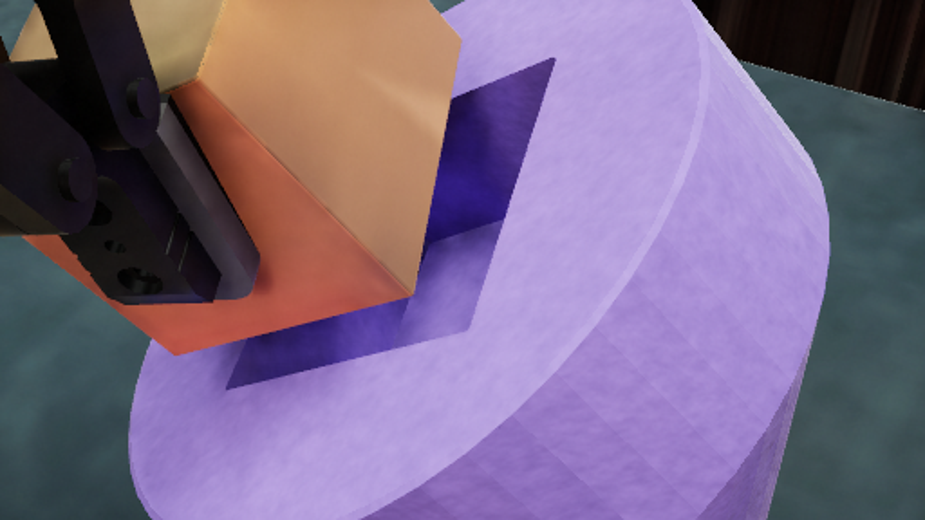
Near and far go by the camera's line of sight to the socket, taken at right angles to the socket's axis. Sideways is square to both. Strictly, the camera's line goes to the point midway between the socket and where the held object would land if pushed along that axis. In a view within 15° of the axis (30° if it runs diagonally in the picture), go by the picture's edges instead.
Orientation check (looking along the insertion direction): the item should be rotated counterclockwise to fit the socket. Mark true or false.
False

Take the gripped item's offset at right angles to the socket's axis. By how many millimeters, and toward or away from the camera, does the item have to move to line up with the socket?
11.3 mm toward the camera.

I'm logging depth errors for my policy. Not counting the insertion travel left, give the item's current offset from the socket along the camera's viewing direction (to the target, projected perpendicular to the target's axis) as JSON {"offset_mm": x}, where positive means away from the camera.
{"offset_mm": 11.3}

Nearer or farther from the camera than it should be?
farther

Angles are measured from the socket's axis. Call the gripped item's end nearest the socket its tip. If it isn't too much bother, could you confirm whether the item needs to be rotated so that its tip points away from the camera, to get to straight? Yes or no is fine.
No

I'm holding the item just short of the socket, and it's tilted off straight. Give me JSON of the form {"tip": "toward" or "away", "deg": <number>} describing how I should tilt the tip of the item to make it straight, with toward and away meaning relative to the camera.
{"tip": "toward", "deg": 8}
